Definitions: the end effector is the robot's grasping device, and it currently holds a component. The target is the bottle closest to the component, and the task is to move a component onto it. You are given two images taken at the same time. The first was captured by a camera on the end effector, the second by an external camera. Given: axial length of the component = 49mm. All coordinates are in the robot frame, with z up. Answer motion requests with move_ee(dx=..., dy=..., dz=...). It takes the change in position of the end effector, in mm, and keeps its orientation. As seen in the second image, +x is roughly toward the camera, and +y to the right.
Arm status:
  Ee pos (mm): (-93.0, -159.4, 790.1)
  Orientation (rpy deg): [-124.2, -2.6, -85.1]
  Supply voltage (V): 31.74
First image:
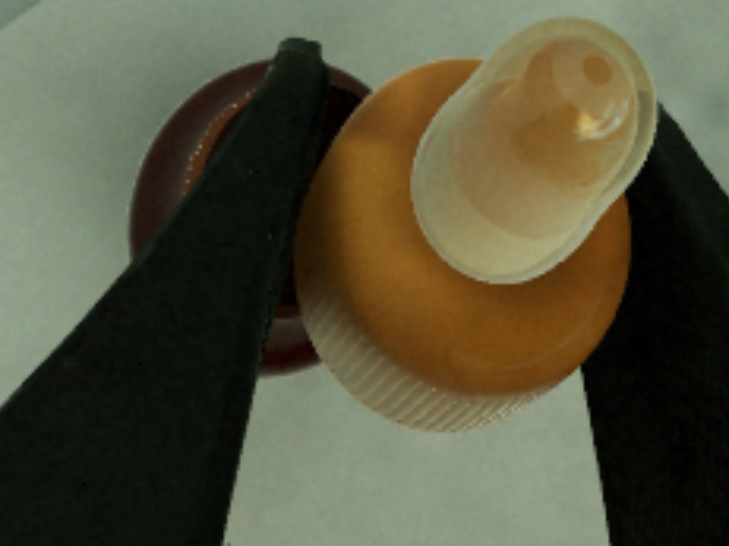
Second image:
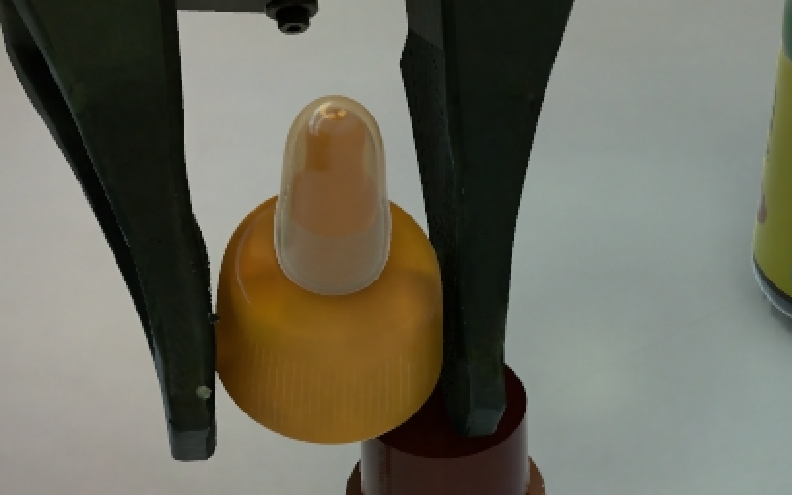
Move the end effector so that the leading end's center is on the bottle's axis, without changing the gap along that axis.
move_ee(dx=3.6, dy=16.2, dz=0.0)

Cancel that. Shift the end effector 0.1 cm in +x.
move_ee(dx=1.0, dy=0.0, dz=0.0)
